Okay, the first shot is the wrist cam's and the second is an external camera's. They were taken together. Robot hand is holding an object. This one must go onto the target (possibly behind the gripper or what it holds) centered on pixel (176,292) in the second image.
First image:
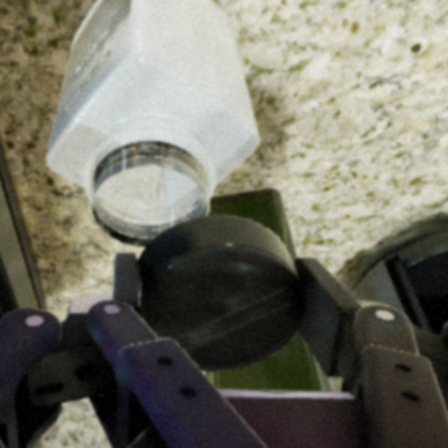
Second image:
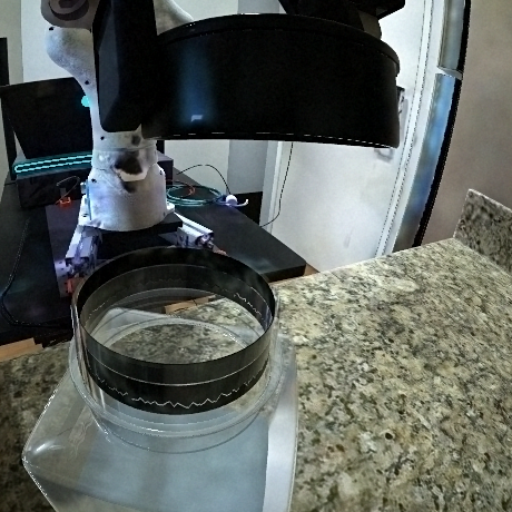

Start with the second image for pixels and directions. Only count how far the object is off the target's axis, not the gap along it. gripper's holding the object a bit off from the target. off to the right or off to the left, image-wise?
to the right

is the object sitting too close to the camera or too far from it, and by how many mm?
too far from the camera, 12.0 mm

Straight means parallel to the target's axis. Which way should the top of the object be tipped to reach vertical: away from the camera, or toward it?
toward

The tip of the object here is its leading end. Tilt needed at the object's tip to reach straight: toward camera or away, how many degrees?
Away, 11°

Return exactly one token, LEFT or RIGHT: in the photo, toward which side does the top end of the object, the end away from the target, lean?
LEFT

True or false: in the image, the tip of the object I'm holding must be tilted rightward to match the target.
False
